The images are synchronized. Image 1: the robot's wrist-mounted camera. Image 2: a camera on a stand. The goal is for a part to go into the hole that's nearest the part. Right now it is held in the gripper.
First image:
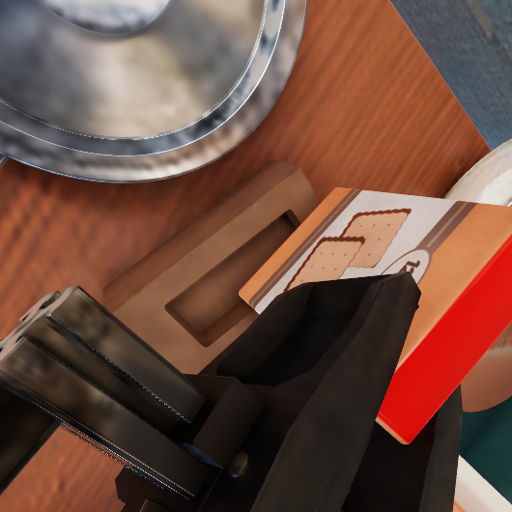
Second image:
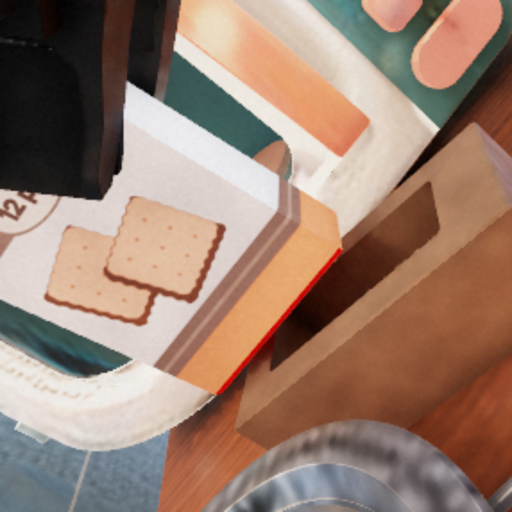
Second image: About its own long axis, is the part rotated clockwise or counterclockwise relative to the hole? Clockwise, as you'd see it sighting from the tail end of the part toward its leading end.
Counterclockwise
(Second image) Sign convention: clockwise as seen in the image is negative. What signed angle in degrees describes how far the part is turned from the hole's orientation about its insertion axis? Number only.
7
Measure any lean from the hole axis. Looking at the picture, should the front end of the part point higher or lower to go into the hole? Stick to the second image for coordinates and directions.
lower
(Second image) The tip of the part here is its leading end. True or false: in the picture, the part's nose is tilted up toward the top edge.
True
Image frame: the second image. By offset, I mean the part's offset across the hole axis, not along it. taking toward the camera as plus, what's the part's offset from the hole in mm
-14 mm
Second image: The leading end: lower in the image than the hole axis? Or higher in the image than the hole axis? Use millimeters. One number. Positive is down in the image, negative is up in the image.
+14
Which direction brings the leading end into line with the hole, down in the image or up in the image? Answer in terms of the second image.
Up
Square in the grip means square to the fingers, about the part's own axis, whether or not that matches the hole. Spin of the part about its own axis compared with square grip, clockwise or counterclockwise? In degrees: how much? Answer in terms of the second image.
Counterclockwise, 6°
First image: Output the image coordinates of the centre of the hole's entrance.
(246, 280)
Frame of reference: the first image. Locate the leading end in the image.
(302, 255)
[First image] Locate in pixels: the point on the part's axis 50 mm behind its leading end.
(393, 297)
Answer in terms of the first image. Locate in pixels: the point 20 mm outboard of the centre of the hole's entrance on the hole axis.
(265, 303)
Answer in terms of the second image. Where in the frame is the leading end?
(280, 303)
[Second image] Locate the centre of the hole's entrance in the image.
(350, 274)
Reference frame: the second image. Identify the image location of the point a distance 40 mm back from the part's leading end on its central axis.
(123, 220)
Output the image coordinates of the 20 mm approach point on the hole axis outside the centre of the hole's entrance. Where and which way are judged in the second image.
(281, 222)
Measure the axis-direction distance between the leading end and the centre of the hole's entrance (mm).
4 mm
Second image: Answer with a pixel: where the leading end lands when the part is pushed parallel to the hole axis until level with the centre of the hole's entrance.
(294, 313)
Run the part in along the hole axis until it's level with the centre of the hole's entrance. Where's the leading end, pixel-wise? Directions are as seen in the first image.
(297, 252)
